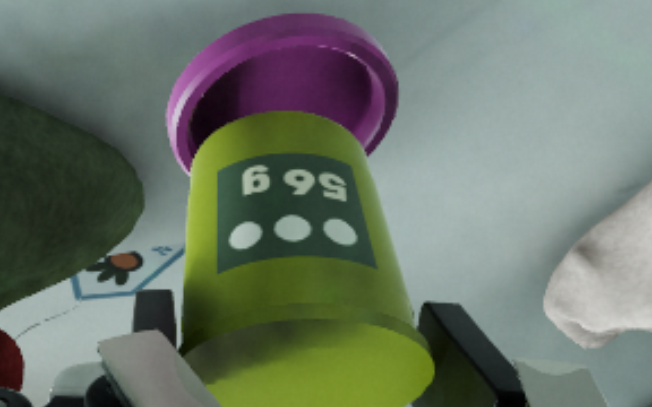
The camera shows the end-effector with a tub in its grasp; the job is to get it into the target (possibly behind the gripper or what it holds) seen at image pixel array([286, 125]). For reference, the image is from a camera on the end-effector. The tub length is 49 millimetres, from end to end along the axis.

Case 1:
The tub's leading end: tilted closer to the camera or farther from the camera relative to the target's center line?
closer

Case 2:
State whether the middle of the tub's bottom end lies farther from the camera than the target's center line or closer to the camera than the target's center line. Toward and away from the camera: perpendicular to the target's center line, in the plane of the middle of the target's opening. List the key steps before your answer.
Leading end at (277, 167), target at (286, 125)
Gap along the axis ≈ 8.5 mm
Pushed straight in, it lands at (269, 139)
Its miss has a component of 8.0 px farther from the camera
Scale that way ≈ 3.15 px/mm
Offset = 8.0 / 3.15 = 2.5 mm
Answer: farther

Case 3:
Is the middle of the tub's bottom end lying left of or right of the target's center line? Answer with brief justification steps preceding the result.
Leading end at (277, 167), target at (286, 125)
Gap along the axis ≈ 8.5 mm
Pushed straight in, it lands at (269, 139)
Its miss has a component of 19.9 px left
Scale that way ≈ 4.66 px/mm
Offset = 19.9 / 4.66 = 4.3 mm
Answer: left

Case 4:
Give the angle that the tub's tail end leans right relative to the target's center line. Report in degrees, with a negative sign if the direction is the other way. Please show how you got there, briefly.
Leading end at (277, 167)
30 mm back along its center line: (285, 288)
If it were straight, that would be at (311, 280)
The difference has a component of 27.6 px left
At about 5.24 px/mm, that's 27.6 / 5.24 = 5.3 mm
Its tail end leans asin(5.3 / 30) = 10° that way, so its leading end points right
Answer: -10

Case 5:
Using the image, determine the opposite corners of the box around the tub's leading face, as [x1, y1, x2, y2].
[191, 108, 365, 217]

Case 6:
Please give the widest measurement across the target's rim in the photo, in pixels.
198 px

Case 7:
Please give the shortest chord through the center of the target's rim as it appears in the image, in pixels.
135 px

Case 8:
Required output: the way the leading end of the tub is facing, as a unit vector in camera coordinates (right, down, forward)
[0.02, -0.83, 0.56]

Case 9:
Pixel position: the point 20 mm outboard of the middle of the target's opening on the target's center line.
(308, 194)

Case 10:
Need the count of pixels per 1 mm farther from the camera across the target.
3.2
